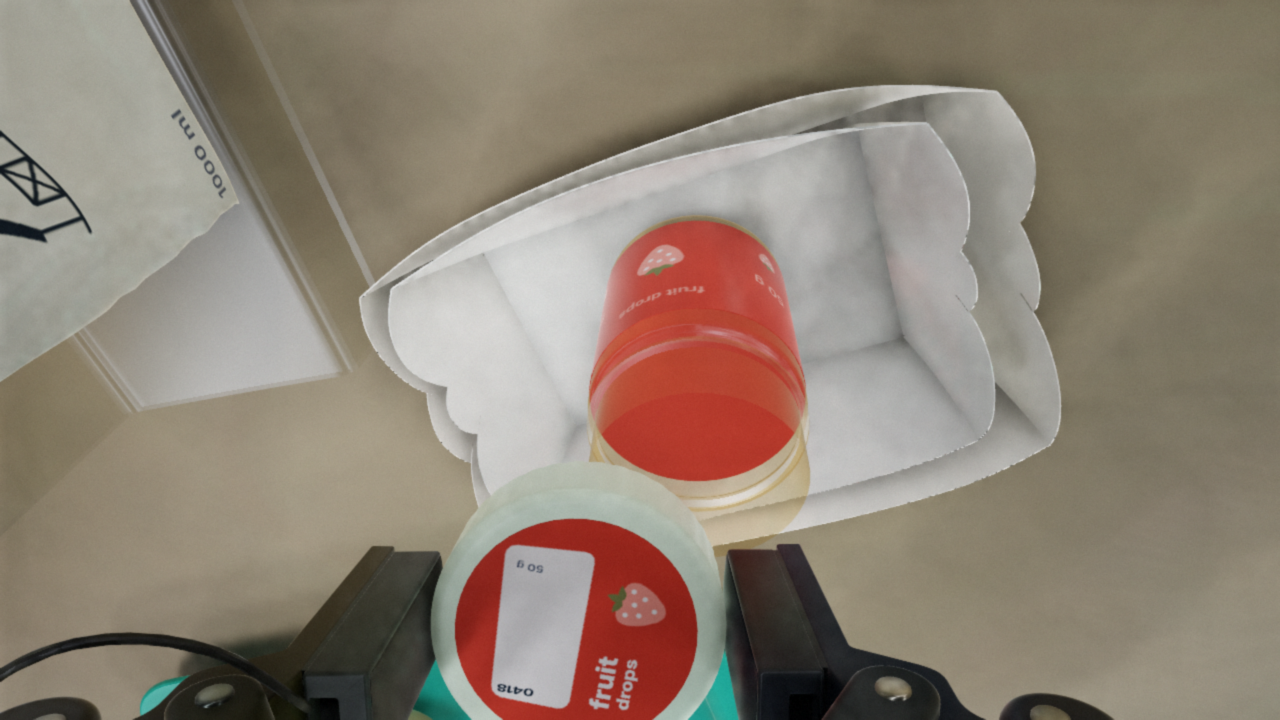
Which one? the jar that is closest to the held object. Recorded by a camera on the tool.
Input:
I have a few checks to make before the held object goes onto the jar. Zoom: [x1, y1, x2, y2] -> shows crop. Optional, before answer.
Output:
[270, 80, 910, 720]
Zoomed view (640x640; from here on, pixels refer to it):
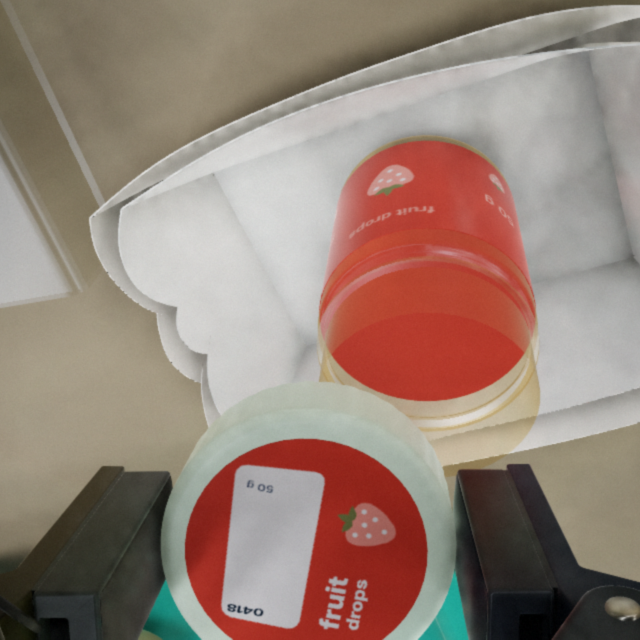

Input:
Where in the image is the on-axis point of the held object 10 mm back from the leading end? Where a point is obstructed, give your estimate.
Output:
(310, 533)

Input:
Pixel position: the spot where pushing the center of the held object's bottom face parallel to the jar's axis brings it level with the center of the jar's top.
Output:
(322, 445)

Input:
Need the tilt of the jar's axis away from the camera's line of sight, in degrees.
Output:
43

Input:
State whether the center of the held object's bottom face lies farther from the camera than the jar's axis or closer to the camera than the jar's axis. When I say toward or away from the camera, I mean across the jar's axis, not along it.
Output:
Farther

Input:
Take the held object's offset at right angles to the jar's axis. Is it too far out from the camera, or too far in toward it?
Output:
Too far out from the camera, 15 mm.

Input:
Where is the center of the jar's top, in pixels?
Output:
(427, 402)

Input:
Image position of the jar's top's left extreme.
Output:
(315, 396)

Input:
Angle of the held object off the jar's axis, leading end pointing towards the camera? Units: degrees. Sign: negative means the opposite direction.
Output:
-24

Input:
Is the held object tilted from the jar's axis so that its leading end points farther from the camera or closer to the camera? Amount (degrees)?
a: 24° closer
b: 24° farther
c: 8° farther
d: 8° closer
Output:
b

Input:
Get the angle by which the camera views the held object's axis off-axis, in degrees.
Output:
27

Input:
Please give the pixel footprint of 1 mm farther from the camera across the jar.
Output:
3.5

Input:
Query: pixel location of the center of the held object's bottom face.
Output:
(314, 510)

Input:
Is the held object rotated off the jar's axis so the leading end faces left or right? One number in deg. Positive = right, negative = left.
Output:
-1

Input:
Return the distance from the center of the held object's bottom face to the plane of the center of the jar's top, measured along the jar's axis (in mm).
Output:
18

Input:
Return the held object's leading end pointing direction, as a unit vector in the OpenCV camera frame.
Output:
[0.00, -0.17, 0.98]

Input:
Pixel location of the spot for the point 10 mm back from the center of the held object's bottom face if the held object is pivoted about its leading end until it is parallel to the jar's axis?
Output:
(309, 551)

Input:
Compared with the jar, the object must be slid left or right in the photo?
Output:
Right

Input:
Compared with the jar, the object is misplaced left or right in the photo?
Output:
Left
